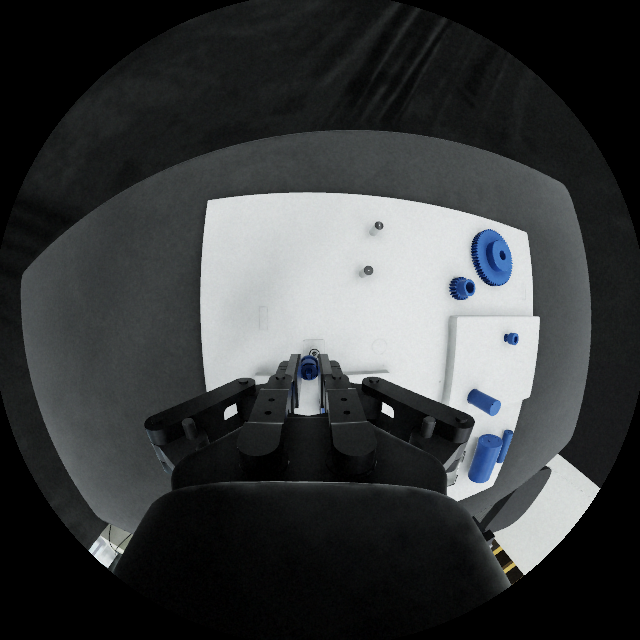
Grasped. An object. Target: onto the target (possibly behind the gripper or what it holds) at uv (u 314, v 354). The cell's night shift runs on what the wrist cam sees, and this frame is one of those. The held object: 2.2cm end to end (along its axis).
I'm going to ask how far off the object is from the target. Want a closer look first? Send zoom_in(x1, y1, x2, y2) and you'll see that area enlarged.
zoom_in(250, 300, 350, 400)
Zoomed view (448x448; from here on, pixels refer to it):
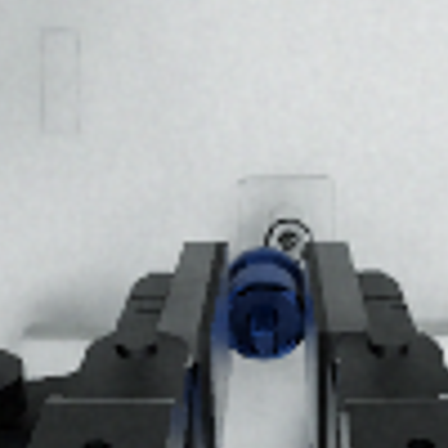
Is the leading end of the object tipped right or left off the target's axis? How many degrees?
0.9° right
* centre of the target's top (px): [288, 242]
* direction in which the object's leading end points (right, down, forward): [-0.03, -0.17, 0.98]
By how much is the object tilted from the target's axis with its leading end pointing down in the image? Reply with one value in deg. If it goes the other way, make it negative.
-6.9
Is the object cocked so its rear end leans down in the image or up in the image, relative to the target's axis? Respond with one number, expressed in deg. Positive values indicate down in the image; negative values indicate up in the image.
6.9
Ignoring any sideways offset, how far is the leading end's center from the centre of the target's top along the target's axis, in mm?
Can't tell exactly from nearly end-on: about 3 to 22 mm. A side view would settle it.
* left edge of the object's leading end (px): [220, 286]
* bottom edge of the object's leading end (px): [264, 326]
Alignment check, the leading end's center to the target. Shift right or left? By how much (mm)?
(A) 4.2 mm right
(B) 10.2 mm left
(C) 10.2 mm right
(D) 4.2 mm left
A
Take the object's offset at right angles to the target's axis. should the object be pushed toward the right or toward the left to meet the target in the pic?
toward the right
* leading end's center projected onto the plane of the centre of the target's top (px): [264, 275]
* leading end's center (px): [264, 286]
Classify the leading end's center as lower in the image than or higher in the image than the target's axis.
lower
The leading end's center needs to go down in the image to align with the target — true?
no
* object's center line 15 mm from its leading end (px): [263, 322]
